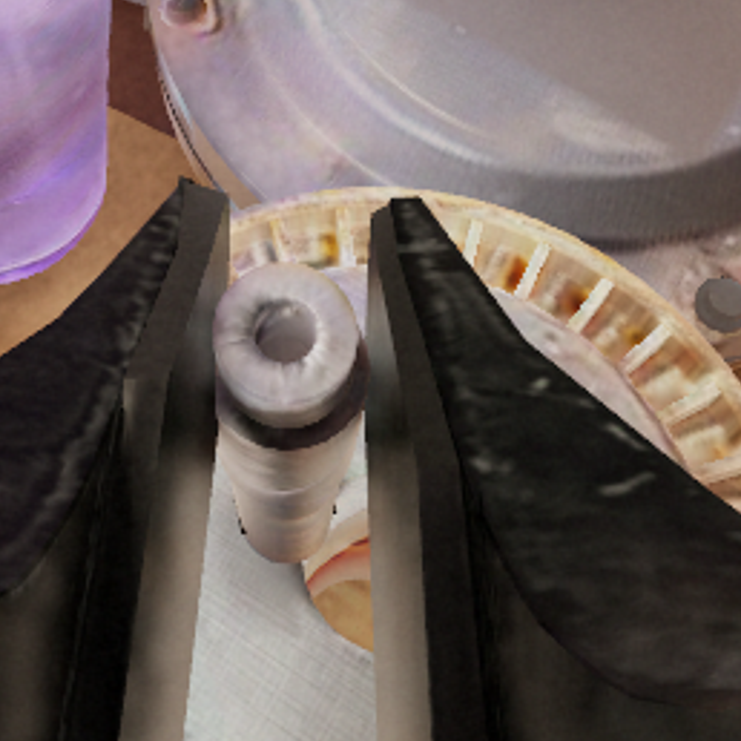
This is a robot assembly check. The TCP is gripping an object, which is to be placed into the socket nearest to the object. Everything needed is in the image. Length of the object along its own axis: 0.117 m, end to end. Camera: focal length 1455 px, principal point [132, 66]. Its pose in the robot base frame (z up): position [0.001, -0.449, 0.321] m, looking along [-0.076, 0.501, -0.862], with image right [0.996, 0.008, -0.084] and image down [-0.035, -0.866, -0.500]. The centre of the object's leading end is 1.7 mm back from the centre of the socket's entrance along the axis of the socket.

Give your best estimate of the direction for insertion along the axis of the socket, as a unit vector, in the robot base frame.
[0.00, 0.00, -1.00]
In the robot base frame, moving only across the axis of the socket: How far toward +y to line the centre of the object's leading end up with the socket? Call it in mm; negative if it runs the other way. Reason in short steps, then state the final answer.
Move to the right ≈ 16.0 mm, along [1.00, 0.01, 0.00]
Move toward the bottom of the picture ≈ 6.5 mm, along [0.01, -1.00, 0.00]
y: 16.0 × 0.01 + 6.5 × -1.0 = -6.3 mm
Answer: -6.3
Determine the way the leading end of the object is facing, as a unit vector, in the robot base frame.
[0.01, 0.10, -1.00]
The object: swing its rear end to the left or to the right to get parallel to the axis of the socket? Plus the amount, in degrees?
Right, 1°
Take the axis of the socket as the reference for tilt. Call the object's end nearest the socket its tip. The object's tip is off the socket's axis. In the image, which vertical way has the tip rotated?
Up
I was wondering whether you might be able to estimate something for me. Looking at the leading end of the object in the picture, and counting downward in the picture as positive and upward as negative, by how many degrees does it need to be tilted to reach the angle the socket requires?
+6°
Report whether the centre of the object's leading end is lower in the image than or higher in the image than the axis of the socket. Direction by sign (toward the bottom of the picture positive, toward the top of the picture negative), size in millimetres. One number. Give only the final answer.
-6.5
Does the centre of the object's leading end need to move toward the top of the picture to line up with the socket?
No
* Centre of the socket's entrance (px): [392, 561]
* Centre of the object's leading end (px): [284, 517]
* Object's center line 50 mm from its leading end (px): [285, 464]
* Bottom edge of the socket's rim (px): [400, 657]
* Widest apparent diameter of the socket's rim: 191 px
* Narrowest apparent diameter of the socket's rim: 176 px
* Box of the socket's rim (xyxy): [302, 471, 483, 656]
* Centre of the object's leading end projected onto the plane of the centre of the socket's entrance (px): [284, 519]
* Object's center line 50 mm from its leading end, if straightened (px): [287, 424]
